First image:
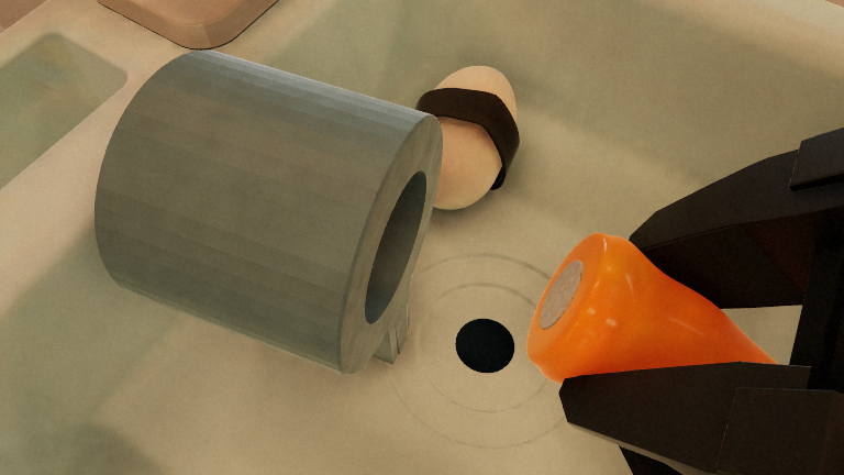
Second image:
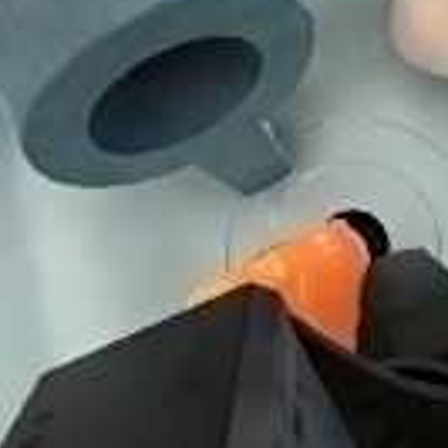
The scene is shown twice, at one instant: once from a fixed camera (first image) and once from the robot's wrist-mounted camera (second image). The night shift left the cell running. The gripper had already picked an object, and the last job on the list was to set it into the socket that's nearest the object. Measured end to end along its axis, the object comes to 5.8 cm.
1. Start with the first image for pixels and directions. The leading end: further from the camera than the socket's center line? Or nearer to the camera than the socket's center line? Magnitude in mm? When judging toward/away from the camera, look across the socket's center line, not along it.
1.3 mm nearer
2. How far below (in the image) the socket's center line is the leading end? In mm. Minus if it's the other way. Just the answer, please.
-1.7
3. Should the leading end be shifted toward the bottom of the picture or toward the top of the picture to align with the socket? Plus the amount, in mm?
1.7 mm down
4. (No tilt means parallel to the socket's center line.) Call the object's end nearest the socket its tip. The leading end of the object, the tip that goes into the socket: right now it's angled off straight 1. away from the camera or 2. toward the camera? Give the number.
2
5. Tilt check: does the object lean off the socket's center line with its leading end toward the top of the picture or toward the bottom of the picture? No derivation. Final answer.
Up
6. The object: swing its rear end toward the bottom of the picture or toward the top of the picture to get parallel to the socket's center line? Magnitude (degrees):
10° up
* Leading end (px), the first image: x=559, y=293
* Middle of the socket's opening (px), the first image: x=397, y=247
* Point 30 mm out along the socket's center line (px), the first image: x=531, y=292
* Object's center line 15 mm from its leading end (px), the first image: x=622, y=327
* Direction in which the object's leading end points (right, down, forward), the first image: [-0.88, -0.48, -0.04]
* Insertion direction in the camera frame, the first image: [-0.93, -0.31, 0.17]
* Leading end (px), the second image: x=262, y=254
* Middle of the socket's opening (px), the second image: x=177, y=98
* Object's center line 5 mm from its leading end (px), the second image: x=276, y=280
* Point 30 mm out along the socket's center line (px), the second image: x=247, y=233
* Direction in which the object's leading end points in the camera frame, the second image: [-0.47, -0.88, 0.07]
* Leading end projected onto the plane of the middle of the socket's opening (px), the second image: x=177, y=92
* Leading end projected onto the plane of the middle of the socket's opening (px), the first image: x=399, y=239
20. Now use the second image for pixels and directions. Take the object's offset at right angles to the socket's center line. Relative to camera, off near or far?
Near
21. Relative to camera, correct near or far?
Far
